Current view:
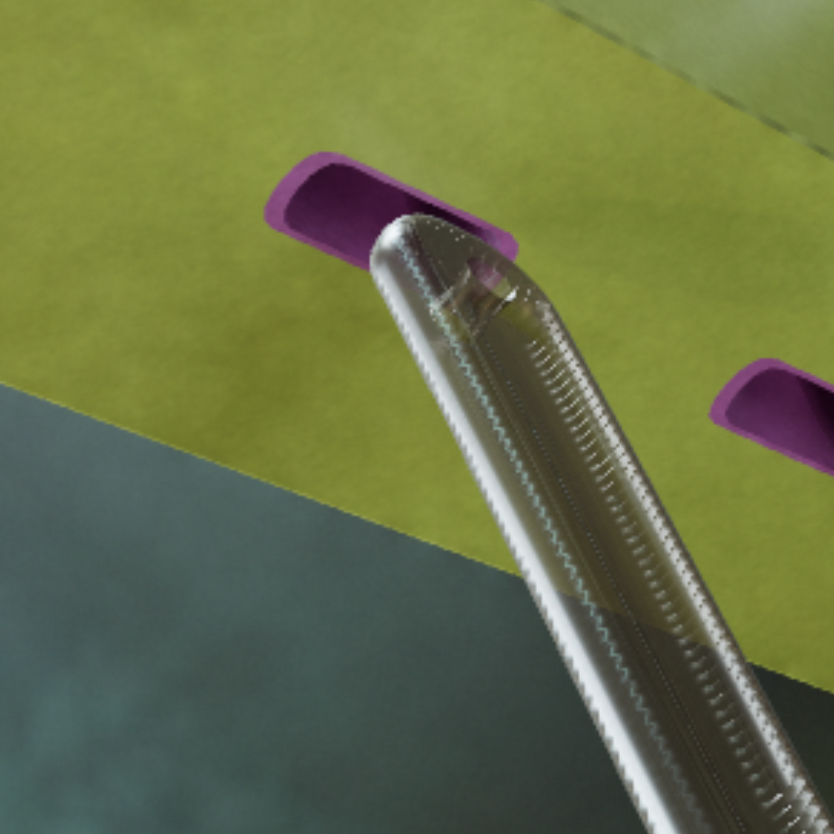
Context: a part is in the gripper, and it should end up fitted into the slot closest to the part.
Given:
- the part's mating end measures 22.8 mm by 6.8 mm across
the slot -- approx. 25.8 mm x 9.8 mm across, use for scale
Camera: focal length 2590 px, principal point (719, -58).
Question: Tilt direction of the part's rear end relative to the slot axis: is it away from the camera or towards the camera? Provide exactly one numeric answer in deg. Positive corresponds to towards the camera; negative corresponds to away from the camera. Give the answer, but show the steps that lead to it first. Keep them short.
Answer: Leading end at (439, 243)
50 mm back along its center line: (603, 561)
If it were straight, that would be at (567, 583)
The difference has a component of 6.1 px towards the camera
At about 7.35 px/mm, that's 6.1 / 7.35 = 0.8 mm
Its rear end leans asin(0.8 / 50) = 1° that way, so its leading end points away from the camera
Final answer: 1
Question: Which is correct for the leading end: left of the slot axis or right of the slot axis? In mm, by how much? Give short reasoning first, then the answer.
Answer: Leading end at (439, 243), slot at (394, 231)
Gap along the axis ≈ 4.5 mm
Pushed straight in, it lands at (429, 217)
Its miss has a component of 38.0 px right
Scale that way ≈ 9.4 px/mm
Offset = 38.0 / 9.4 = 4.0 mm
Final answer: 4.0 mm right
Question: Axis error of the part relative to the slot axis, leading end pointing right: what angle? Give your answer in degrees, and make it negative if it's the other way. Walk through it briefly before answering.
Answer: Leading end at (439, 243)
50 mm back along its center line: (603, 561)
If it were straight, that would be at (567, 583)
The difference has a component of 41.1 px right
At about 11.08 px/mm, that's 41.1 / 11.08 = 3.7 mm
Its rear end leans asin(3.7 / 50) = 4° that way, so its leading end points left
Final answer: -4
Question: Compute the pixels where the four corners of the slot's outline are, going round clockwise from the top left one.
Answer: (326, 154), (513, 241), (459, 304), (270, 221)
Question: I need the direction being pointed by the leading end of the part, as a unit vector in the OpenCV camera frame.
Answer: [-0.38, -0.49, 0.78]
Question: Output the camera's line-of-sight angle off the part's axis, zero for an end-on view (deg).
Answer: 41
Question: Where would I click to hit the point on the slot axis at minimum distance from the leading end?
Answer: (403, 257)
